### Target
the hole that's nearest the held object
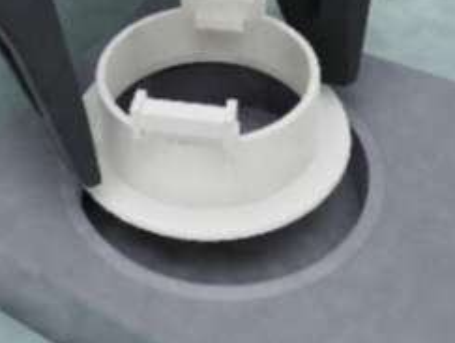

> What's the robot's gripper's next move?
Move the held object 2.7 mm right and 5.6 mm toward the camera. Then guide it straight in.
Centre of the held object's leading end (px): [207, 129]
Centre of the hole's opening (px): [219, 157]
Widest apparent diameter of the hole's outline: 296 px
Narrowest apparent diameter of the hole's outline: 219 px
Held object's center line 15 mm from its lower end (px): [206, 77]
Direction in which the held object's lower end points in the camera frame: [0.05, 0.77, 0.64]
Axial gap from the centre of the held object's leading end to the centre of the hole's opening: 3.0 mm
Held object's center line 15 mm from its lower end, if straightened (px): [208, 78]
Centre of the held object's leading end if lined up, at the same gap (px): [219, 148]
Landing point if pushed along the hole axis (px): [207, 139]
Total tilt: 1°
